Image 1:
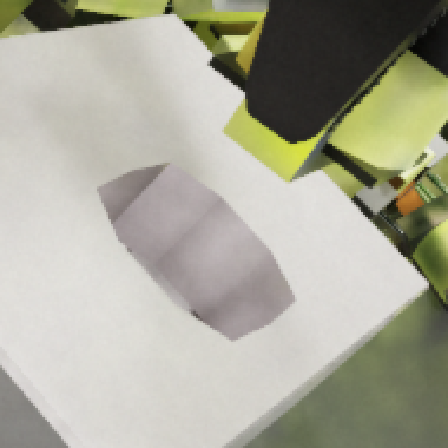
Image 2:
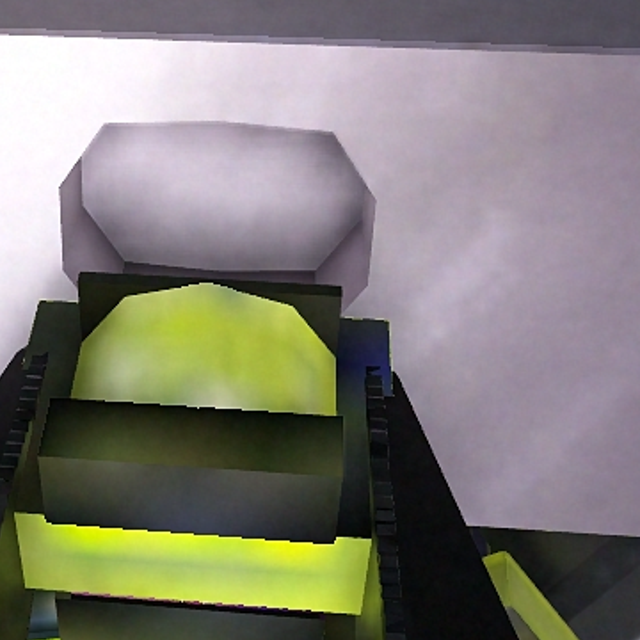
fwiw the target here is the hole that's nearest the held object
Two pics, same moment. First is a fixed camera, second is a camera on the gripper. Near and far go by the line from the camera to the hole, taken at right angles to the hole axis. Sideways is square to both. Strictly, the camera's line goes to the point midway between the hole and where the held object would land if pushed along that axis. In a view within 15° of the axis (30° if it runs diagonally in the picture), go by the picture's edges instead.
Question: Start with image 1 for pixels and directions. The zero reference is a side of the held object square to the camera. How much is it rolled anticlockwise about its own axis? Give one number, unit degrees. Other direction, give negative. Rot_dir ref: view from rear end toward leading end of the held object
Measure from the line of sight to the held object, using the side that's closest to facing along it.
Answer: -11
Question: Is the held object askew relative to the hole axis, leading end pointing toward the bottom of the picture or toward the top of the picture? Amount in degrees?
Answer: 9° down
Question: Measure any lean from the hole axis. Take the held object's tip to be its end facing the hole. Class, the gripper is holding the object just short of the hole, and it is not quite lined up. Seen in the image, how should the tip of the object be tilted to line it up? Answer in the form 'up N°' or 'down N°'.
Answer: up 9°
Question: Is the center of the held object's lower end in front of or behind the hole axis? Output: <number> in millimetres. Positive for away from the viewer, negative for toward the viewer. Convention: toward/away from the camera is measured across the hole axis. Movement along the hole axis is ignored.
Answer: -1
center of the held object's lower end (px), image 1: [300, 140]
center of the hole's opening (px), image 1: [199, 246]
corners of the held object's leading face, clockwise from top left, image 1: [221, 131], [310, 103], [369, 148], [287, 183]
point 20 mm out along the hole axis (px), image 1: [338, 107]
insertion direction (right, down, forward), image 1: [-0.58, 0.66, 0.48]
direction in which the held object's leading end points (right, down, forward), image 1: [-0.47, 0.77, 0.43]
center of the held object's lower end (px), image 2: [211, 348]
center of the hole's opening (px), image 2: [214, 236]
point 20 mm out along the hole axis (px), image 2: [197, 383]
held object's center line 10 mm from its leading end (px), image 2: [200, 456]
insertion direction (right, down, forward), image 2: [0.10, -0.52, 0.85]
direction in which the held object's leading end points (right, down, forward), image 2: [0.11, -0.65, 0.75]
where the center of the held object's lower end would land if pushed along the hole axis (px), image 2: [222, 240]
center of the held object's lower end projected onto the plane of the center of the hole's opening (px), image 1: [195, 245]
